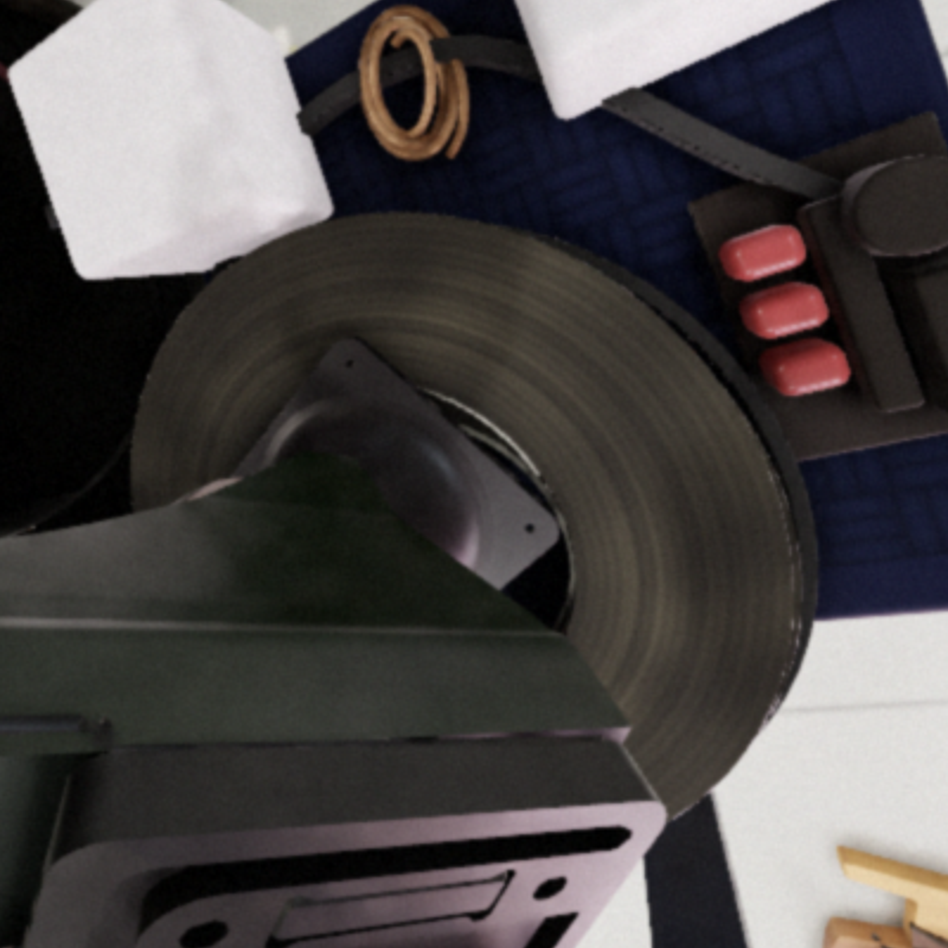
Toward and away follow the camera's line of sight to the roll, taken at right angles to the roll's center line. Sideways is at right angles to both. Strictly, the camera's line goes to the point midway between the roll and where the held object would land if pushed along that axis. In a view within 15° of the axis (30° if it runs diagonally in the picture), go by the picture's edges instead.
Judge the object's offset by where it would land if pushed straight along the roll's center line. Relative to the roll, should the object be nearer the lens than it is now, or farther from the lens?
Farther
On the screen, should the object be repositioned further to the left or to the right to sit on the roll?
It should be repositioned further to the right.
